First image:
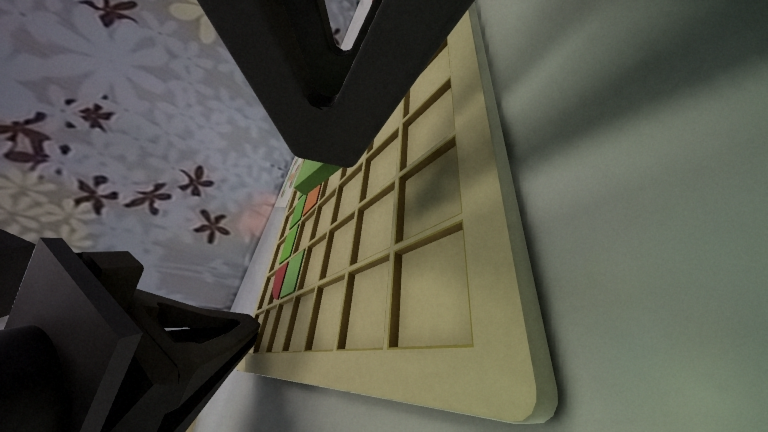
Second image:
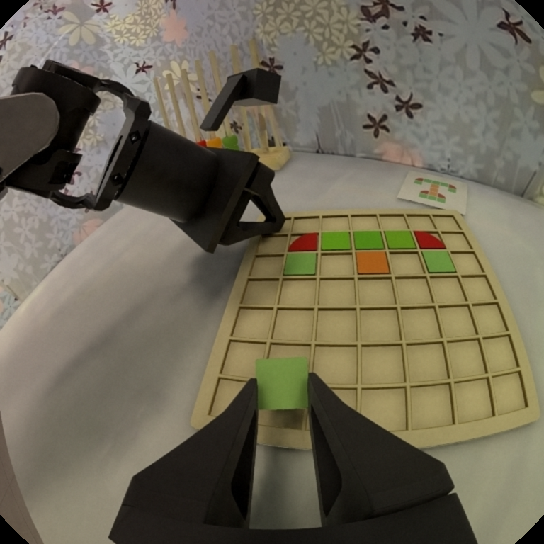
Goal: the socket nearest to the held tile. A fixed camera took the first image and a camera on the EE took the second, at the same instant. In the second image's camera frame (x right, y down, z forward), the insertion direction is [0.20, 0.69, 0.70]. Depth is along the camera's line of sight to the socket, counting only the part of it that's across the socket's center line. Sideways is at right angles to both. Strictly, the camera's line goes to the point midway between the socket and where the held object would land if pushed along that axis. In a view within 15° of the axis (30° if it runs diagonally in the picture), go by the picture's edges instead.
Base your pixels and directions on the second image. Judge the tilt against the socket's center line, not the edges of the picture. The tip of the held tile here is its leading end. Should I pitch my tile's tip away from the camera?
No.

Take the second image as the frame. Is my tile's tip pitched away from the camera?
Yes.

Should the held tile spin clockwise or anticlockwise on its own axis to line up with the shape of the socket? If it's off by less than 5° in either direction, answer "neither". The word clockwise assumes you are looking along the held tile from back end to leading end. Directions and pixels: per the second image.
clockwise

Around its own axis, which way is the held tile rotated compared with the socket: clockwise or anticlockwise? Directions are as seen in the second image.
anticlockwise

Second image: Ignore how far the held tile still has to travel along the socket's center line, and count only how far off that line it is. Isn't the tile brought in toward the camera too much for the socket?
No

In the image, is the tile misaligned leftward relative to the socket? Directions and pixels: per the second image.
No

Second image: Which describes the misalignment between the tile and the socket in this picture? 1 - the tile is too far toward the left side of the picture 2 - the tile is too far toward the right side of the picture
2
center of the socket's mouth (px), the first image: [423, 191]
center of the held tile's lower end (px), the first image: [341, 146]
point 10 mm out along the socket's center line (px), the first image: [398, 177]
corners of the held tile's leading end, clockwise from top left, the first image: [323, 145], [378, 97], [370, 146], [304, 197]
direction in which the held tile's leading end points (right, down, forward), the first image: [0.66, 0.53, 0.53]
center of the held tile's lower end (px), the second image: [282, 384]
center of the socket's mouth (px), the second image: [280, 405]
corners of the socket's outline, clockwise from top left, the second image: [262, 382], [306, 386], [300, 429], [253, 423]
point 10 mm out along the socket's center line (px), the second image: [277, 401]
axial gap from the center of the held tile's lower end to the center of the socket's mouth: 26.7 mm
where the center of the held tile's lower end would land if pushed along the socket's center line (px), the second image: [289, 398]
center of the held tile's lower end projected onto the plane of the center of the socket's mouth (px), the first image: [413, 185]
